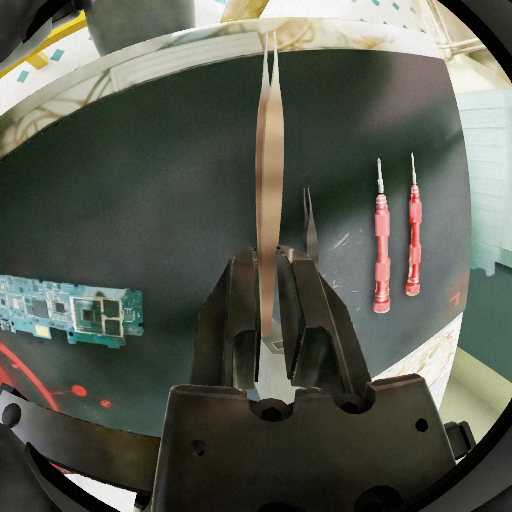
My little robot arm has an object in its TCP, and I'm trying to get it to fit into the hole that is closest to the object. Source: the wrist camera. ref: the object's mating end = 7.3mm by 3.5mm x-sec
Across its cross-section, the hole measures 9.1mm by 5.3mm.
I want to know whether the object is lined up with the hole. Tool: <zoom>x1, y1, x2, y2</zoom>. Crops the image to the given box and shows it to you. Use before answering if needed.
<zoom>220, 260, 320, 360</zoom>
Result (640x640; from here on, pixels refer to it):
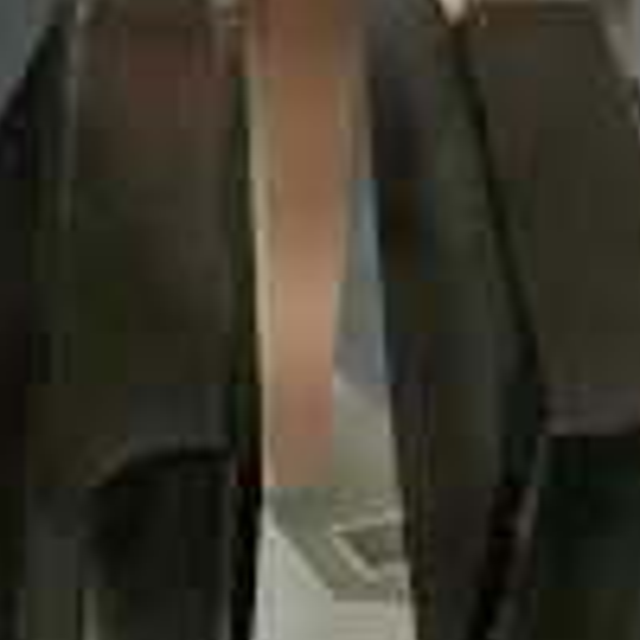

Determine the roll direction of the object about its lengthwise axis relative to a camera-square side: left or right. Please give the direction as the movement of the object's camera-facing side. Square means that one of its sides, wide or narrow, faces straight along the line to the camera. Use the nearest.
right

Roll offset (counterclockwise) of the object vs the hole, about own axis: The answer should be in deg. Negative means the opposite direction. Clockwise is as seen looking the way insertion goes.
7

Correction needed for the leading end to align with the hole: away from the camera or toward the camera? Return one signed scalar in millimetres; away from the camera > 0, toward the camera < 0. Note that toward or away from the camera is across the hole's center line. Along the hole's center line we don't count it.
-4.1

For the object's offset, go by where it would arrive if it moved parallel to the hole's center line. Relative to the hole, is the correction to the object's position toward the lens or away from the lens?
Toward the lens

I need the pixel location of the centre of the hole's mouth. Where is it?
[411, 536]

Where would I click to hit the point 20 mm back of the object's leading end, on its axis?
[295, 234]

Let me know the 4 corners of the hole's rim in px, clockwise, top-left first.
[337, 531], [449, 503], [485, 540], [370, 571]

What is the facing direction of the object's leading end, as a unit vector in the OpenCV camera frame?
[-0.01, 0.97, 0.26]

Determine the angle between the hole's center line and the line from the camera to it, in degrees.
55

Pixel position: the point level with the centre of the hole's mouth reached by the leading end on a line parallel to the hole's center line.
[287, 500]

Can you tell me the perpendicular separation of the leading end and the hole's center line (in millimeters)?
9.9

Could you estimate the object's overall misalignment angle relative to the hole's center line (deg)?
1
